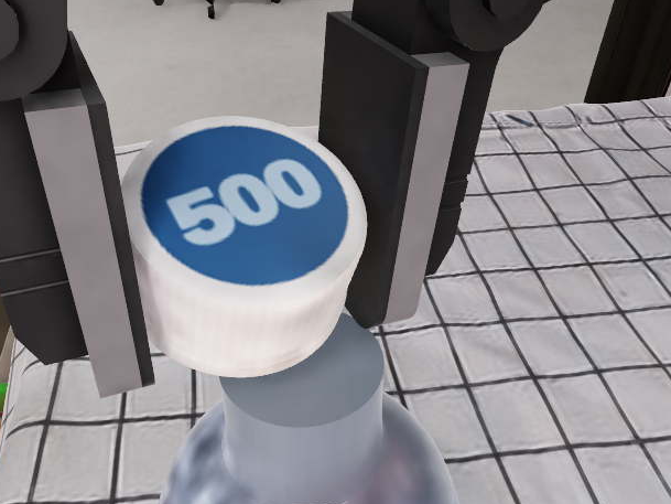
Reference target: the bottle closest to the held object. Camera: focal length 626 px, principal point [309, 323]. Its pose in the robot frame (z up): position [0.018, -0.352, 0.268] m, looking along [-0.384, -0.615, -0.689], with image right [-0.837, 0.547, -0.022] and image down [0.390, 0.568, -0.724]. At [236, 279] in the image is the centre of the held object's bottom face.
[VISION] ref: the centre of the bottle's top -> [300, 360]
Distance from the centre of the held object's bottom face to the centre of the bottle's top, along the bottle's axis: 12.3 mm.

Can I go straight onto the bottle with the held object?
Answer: No. Tilt the held object's top 10° left and 17° away from the camera, pivoting on its leading end. Shift the held object 8.3 mm right and 5.6 mm towards the camera. Then push it straight on.

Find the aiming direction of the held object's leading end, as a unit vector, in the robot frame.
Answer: [0.02, -0.33, -0.94]

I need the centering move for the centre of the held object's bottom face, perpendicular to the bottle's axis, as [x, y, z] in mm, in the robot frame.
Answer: [-4.9, 8.7, 0.0]

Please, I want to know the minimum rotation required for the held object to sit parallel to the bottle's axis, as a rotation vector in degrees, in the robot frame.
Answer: [19, 1, 0]

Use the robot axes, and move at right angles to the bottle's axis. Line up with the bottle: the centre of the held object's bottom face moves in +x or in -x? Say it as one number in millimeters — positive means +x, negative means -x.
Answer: -4.9
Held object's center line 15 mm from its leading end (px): [246, 210]
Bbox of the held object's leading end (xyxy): [124, 195, 343, 378]
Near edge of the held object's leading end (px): [236, 378]
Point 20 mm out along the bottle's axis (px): [296, 254]
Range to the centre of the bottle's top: 9.5 cm
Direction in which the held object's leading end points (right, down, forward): [-0.18, 0.50, 0.85]
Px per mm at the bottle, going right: 6.6
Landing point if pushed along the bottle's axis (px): [244, 339]
